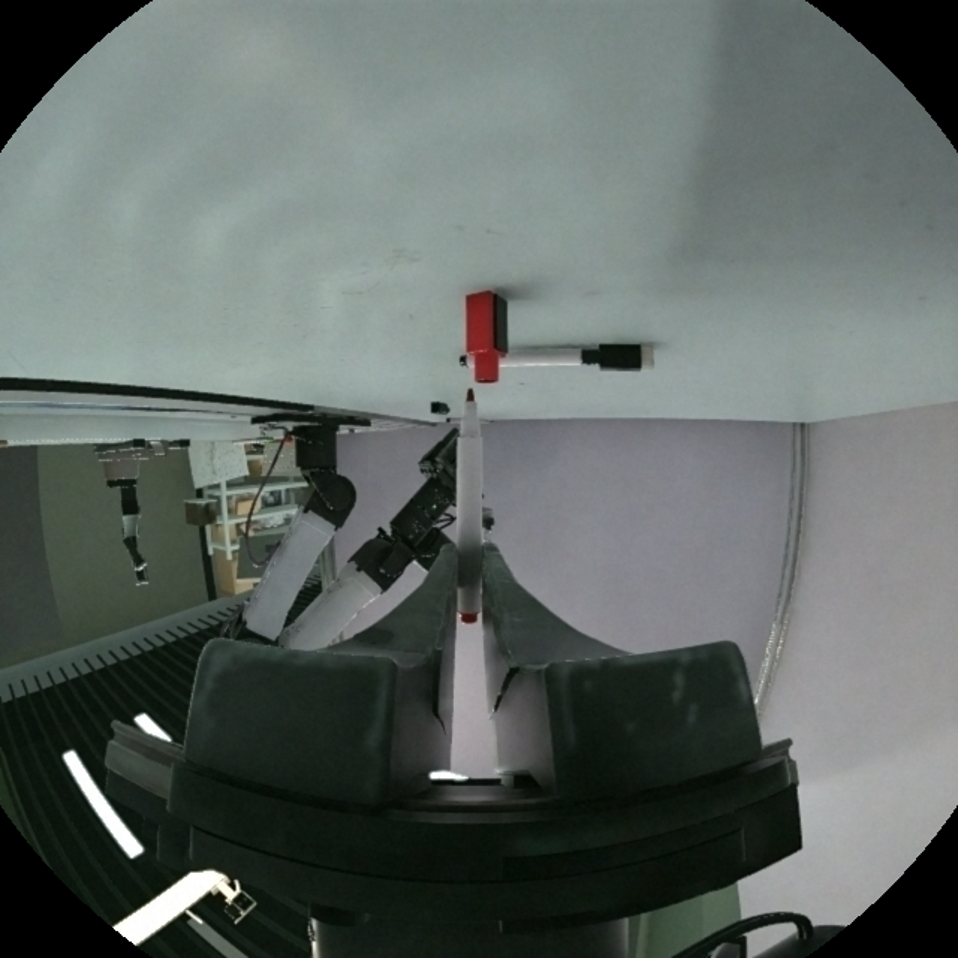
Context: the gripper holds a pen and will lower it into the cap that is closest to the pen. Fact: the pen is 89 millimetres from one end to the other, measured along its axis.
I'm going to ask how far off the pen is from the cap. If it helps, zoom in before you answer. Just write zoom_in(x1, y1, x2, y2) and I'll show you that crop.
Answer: zoom_in(400, 340, 550, 490)
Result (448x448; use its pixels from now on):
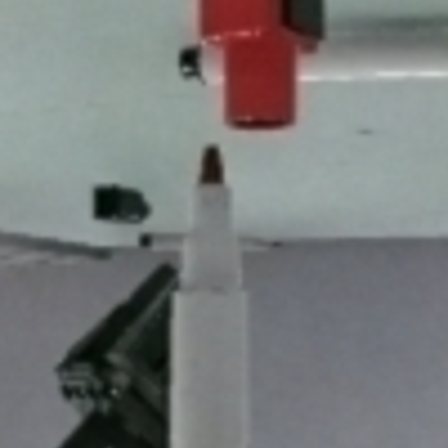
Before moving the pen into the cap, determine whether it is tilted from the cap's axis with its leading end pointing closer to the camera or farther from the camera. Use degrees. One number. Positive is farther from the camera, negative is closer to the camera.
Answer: 0
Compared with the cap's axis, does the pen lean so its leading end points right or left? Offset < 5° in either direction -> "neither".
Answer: neither
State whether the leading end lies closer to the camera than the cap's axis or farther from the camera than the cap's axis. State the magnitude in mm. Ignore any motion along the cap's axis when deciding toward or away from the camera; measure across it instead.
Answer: Can't tell exactly from this view: somewhere between 6.0 mm closer and 7.0 mm farther. I'd look again from closer, or from another side.
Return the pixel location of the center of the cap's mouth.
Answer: (260, 124)
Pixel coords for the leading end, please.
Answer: (211, 144)
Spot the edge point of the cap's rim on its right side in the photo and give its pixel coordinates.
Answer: (290, 124)
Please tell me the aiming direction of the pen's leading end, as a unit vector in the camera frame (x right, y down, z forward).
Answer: [0.01, -1.00, -0.07]
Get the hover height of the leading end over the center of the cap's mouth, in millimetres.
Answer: 2.5 mm
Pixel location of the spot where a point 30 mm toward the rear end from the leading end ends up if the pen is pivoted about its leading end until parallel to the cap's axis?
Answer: (213, 389)
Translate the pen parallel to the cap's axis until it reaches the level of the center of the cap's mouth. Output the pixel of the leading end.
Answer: (211, 125)
